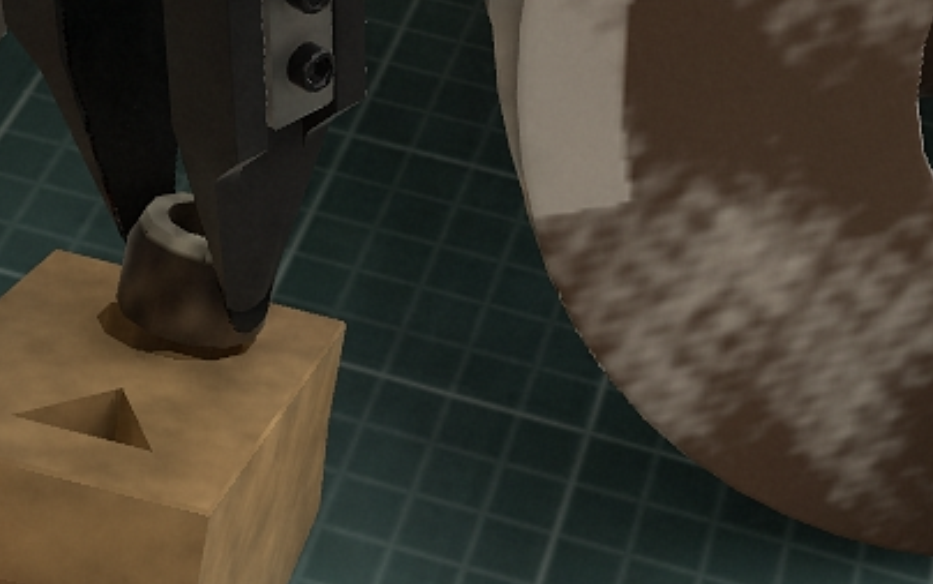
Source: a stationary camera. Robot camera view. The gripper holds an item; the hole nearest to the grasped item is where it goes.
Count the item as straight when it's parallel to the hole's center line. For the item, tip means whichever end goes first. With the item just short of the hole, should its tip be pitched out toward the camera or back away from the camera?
Out toward the camera
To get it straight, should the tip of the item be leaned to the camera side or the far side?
Lean it 3.8° to the camera side.
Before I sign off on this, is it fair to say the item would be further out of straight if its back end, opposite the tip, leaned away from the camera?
No
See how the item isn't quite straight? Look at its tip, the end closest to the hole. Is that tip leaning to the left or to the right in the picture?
Left
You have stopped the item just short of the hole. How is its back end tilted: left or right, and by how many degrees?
Right, 2.9°
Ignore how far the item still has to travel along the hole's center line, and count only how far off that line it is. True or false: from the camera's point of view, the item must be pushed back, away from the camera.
True
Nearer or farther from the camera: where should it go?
farther
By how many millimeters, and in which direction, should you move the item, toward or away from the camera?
2.8 mm away from the camera
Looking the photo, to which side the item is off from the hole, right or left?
Right
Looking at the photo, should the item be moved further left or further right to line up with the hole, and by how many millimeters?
Further left, 1.4 mm
